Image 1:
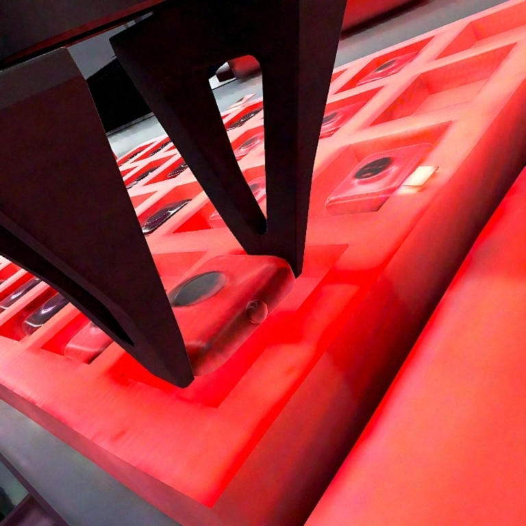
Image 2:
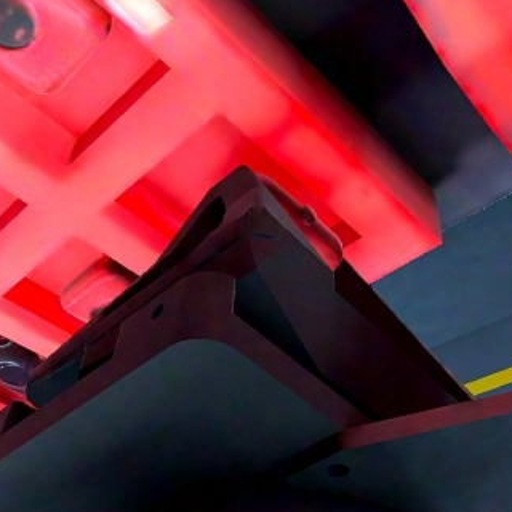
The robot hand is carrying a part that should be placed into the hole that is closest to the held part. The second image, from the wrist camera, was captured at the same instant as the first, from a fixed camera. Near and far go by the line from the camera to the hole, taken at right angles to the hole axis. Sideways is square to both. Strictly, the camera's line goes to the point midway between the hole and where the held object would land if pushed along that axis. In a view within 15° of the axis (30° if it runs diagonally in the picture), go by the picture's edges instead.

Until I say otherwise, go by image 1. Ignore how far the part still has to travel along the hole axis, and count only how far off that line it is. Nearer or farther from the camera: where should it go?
farther
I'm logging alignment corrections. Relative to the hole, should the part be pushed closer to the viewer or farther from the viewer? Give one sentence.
It should be pushed farther from the viewer.
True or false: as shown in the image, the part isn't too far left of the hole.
False
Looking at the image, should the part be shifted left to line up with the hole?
No
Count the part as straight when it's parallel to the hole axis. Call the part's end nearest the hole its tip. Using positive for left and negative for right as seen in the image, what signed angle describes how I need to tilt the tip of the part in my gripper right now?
-5°
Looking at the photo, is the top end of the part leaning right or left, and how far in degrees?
Right, 5°
